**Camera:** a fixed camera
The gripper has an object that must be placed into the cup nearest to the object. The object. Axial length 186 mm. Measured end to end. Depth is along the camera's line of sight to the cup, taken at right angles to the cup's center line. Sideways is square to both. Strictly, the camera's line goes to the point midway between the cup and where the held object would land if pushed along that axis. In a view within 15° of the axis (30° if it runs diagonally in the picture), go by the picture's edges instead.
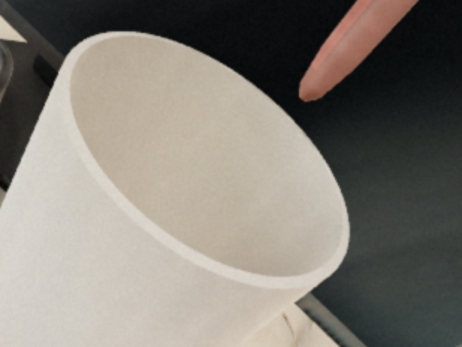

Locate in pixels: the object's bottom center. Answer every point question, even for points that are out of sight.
(302, 99)

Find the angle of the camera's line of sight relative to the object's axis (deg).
83

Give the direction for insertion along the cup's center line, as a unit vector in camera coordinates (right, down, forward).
[-0.54, 0.75, 0.38]

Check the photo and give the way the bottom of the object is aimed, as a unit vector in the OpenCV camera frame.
[-0.60, 0.77, 0.23]

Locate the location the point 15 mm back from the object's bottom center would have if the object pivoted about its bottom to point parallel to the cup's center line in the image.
(340, 53)

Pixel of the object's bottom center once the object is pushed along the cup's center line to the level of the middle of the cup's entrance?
(272, 133)

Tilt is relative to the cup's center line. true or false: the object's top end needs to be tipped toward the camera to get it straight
true

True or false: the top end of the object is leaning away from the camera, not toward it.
True

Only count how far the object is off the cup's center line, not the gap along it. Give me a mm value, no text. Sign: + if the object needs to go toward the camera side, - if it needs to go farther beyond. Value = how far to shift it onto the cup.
15

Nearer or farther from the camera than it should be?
farther
